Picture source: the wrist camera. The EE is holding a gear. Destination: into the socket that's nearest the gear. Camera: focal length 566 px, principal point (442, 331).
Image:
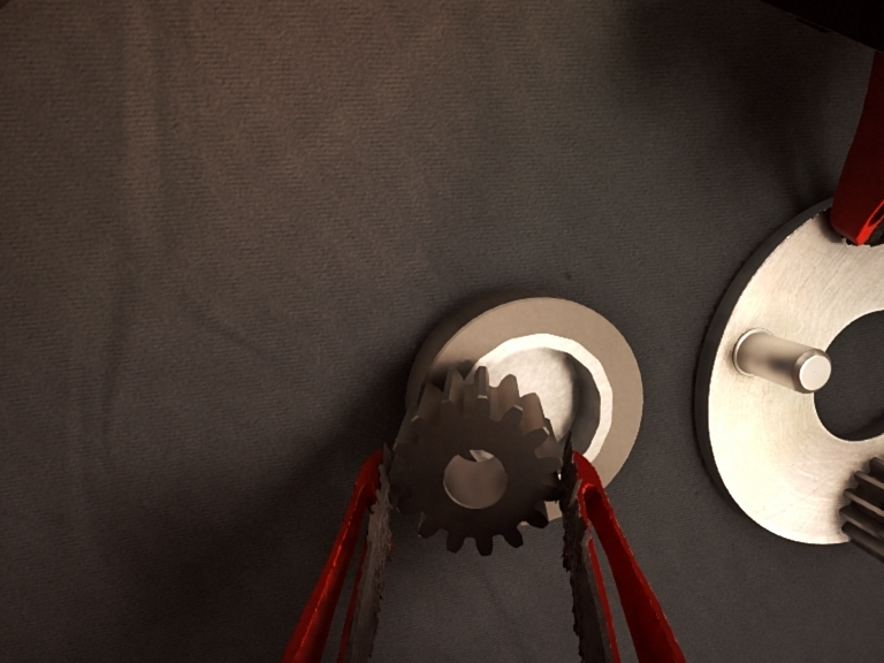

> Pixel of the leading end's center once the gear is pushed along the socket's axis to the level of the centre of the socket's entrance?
(470, 427)

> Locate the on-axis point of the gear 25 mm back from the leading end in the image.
(475, 478)

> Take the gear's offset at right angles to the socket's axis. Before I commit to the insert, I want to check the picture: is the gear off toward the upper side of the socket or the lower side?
It's off toward the lower side in the picture.

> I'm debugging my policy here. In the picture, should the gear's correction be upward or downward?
Upward

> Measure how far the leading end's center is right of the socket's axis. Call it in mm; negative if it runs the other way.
-20.1

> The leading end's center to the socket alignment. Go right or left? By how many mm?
Right, 20.1 mm

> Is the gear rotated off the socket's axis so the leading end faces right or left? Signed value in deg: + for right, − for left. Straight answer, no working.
16

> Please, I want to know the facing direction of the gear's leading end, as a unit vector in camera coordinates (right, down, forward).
[0.07, -0.22, 0.97]

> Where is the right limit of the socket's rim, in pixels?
(601, 411)

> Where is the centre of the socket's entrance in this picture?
(534, 417)

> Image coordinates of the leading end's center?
(476, 436)

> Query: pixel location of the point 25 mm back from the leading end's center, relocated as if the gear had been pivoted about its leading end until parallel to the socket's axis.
(504, 477)

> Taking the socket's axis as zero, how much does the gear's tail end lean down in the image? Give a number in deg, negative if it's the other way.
0

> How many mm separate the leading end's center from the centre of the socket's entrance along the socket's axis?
6.8 mm
